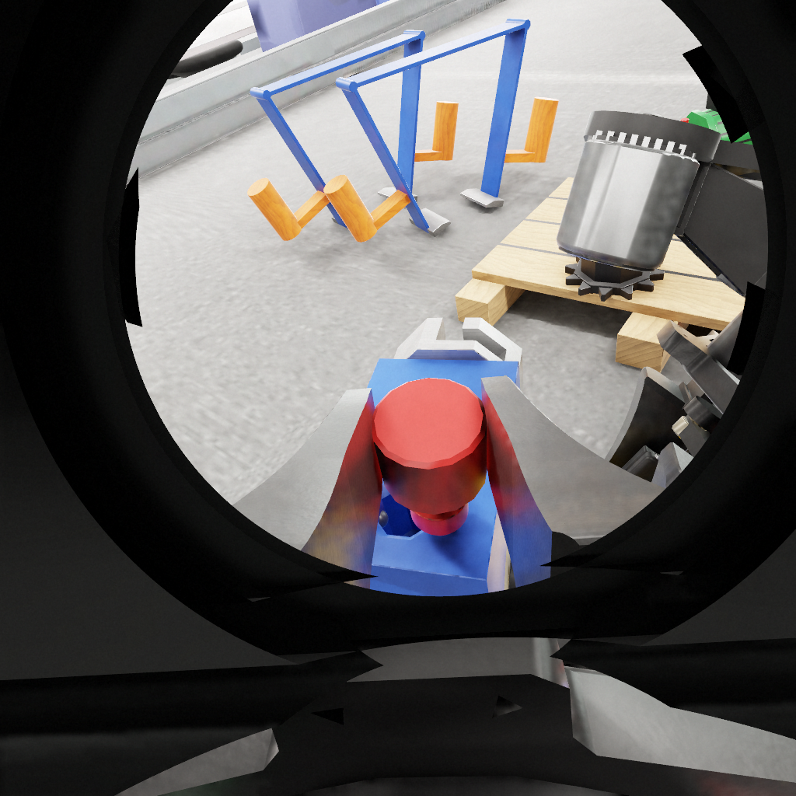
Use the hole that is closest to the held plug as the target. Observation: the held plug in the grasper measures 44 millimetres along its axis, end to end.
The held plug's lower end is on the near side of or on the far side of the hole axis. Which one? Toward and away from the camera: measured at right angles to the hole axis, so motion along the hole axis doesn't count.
Near side
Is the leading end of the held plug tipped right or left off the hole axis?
Left
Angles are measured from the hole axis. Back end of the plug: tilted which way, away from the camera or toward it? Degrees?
Toward the camera, 6.8°
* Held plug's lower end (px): x=440, y=516
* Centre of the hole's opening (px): x=404, y=506
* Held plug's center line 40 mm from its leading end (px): x=429, y=428
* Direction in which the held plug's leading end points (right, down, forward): [0.12, 0.66, 0.74]
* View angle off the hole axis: 38.1°
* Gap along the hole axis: 2 mm
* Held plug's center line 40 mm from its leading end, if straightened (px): x=416, y=416
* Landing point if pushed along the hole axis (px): x=441, y=520
